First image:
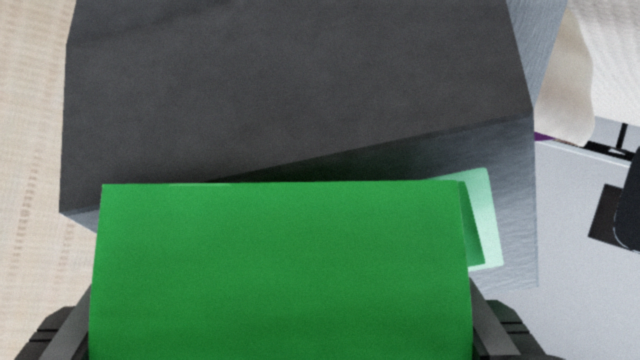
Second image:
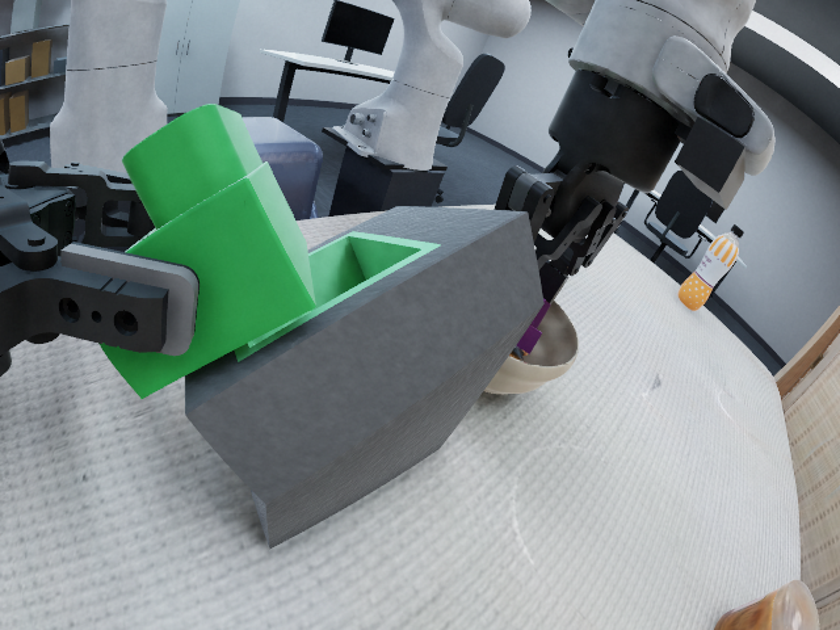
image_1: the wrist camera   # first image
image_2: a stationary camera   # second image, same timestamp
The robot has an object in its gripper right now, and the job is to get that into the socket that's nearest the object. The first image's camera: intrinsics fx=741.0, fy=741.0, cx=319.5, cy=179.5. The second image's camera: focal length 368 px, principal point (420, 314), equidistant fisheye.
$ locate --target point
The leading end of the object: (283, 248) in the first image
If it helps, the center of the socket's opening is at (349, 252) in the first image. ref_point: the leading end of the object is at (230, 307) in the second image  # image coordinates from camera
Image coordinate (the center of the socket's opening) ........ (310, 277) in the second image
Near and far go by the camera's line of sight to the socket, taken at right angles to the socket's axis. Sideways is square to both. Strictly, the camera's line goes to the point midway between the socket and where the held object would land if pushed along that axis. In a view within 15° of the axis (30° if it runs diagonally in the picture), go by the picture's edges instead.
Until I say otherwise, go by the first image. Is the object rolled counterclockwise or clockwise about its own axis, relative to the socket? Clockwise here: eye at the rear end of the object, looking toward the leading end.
Clockwise

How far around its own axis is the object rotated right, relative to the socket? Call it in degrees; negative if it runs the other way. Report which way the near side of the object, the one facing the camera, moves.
18

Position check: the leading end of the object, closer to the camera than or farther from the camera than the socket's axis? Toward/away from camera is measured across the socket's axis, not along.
Closer

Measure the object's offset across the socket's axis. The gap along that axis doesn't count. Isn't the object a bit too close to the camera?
Yes

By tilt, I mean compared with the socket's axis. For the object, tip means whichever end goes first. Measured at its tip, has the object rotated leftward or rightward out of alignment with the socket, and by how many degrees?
Rightward, 4°

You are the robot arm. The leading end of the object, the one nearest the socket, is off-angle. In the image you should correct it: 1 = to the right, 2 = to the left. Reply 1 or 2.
2

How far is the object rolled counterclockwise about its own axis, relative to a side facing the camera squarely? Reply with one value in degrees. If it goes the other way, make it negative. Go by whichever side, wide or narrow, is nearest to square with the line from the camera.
1

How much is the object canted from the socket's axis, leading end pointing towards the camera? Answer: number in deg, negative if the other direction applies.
-3

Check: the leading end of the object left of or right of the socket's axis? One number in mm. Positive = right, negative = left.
-15.1

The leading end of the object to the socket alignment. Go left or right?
Right

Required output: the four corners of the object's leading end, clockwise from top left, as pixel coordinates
(98, 183), (458, 179), (410, 292), (158, 296)

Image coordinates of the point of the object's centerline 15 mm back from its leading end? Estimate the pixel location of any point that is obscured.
(283, 316)

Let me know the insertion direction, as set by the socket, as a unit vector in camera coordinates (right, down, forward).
[-0.10, -0.91, 0.40]

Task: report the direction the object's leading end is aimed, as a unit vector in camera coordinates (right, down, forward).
[-0.03, -0.89, 0.45]

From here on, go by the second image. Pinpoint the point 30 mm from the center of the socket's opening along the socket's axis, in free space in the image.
(278, 205)

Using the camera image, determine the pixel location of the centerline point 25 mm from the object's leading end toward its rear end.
(193, 246)

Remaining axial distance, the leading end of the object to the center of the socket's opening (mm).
7.0 mm

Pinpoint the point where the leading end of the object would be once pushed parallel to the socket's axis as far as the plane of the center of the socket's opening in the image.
(240, 324)

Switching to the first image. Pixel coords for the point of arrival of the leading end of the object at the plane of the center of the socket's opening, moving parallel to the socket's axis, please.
(280, 217)

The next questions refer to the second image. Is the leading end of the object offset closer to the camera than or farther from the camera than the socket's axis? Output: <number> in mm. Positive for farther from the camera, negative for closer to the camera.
-10.4
